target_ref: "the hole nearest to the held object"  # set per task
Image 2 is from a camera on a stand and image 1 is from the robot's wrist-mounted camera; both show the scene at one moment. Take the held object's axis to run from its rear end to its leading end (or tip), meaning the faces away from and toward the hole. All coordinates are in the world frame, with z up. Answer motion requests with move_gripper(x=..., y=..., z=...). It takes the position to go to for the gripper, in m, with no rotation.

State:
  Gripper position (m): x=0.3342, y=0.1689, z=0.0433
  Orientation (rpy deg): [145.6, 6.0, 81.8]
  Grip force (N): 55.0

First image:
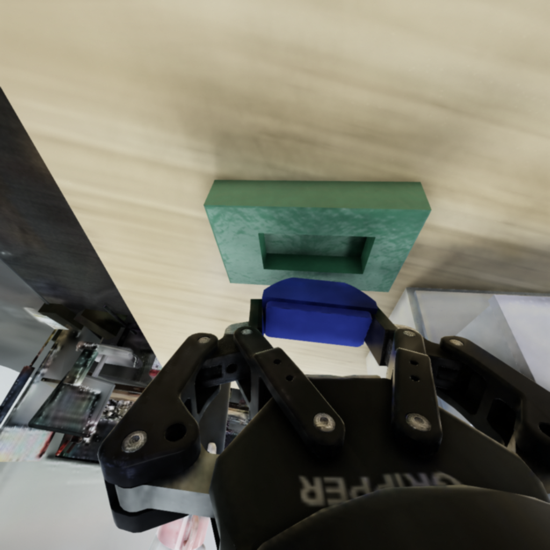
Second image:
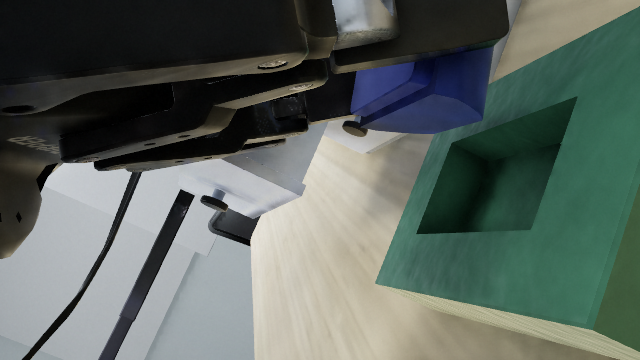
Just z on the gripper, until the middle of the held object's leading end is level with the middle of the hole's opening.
move_gripper(x=0.3342, y=0.1689, z=0.0284)

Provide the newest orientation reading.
[145.6, 6.0, 81.8]
